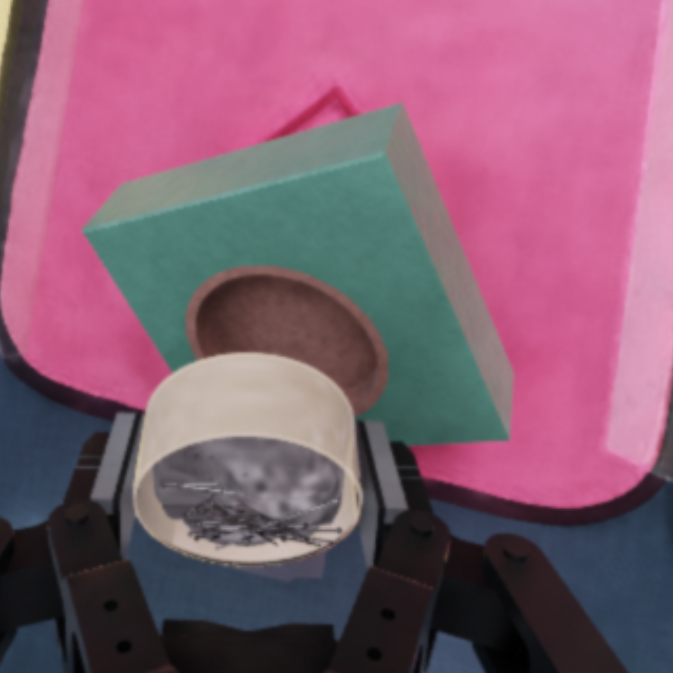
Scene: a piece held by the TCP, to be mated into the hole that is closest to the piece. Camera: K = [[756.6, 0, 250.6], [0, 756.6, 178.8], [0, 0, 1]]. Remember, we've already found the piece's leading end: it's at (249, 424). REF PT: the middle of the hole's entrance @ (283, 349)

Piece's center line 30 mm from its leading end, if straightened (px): (210, 517)
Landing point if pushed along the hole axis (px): (283, 340)
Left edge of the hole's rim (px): (197, 312)
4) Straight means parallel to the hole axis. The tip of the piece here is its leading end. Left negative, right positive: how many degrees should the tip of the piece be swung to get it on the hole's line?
18°
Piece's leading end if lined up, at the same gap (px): (249, 433)
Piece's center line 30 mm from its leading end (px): (247, 525)
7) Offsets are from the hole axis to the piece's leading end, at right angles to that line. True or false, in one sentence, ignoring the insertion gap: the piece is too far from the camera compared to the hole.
False, it is not too far from the camera.
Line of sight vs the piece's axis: 53°
